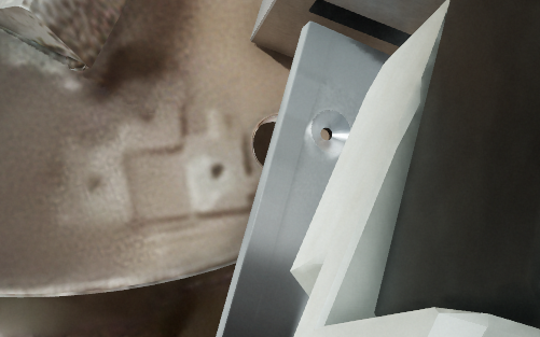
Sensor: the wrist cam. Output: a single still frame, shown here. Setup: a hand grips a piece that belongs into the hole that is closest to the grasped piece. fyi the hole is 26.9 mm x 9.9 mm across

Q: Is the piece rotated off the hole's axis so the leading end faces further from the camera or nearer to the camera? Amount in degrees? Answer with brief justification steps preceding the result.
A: If it were straight, the piece would be seen about 72° from end-on
It's seen about 66° from end-on
Its tail end leans 72 - 66 = 6° nearer to the camera, so its leading end points further from the camera
Answer: further, 6°

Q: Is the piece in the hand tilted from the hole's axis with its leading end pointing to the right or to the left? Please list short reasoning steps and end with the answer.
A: Leading end at x=351, y=42
50 mm back along its center line: x=291, y=265
If it were straight, that would be at x=282, y=265
The difference has a component of 9.1 px to the right
At about 4.85 px/mm, that's 9.1 / 4.85 = 1.9 mm
Its tail end leans asin(1.9 / 50) = 2° that way, so its leading end points to the left
Answer: left

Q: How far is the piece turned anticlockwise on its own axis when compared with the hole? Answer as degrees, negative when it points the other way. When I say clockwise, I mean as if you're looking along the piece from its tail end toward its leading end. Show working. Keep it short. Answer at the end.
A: Across its leading end, its midline runs from x=305, y=22 to x=395, y=61
Matched to the hole, that would run from x=304, y=25 to x=397, y=59
So it's rolled about 7° clockwise
Answer: -7
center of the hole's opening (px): x=371, y=27
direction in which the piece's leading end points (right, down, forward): [0.25, -0.95, 0.18]
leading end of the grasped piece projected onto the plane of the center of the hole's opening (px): x=357, y=23
